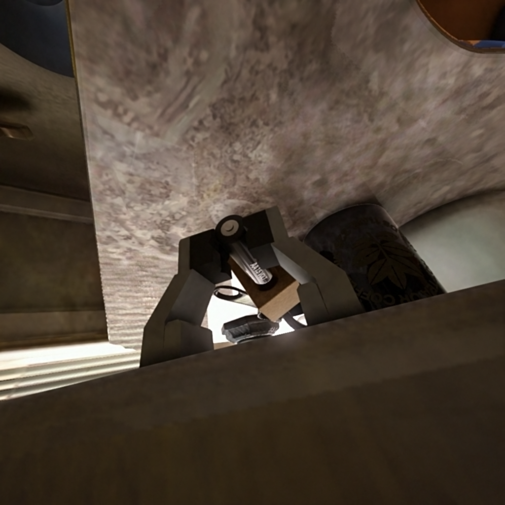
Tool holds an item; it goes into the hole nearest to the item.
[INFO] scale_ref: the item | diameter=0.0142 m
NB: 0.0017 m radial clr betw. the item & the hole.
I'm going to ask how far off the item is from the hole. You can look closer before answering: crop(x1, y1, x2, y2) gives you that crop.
crop(210, 220, 310, 320)
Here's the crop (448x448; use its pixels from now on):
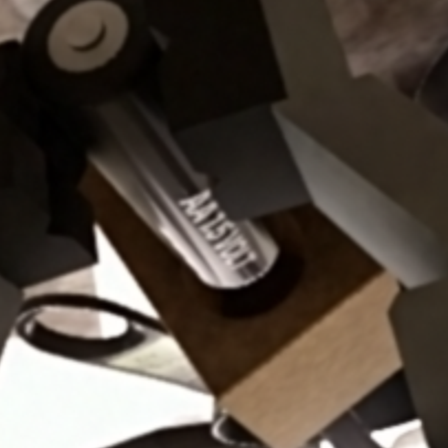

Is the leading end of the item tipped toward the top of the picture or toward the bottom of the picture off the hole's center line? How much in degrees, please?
0 deg

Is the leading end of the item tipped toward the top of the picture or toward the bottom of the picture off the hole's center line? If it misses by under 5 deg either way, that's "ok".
ok

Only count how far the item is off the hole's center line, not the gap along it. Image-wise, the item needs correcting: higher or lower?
Lower

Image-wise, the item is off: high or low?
High

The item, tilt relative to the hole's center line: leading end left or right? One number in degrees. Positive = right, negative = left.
1
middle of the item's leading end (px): (232, 239)
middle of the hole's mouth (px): (241, 256)
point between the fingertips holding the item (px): (104, 39)
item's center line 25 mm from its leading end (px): (174, 157)
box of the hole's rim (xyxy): [181, 197, 305, 318]
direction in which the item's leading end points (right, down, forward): [0.30, 0.46, 0.84]
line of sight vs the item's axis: 27 deg
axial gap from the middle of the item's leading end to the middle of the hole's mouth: 2 mm
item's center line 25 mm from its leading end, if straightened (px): (176, 156)
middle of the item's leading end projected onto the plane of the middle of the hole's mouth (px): (236, 245)
